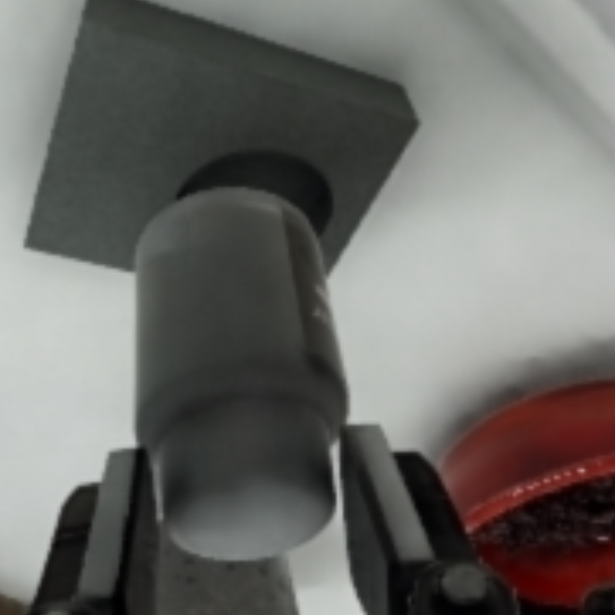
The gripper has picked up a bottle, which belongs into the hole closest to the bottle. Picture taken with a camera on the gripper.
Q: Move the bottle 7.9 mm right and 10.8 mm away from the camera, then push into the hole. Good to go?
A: Yes. It's already straight, so go ahead.
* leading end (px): [226, 252]
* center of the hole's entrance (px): [253, 213]
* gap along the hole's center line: 27.8 mm
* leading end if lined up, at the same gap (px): [261, 281]
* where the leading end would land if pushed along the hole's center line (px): [221, 184]
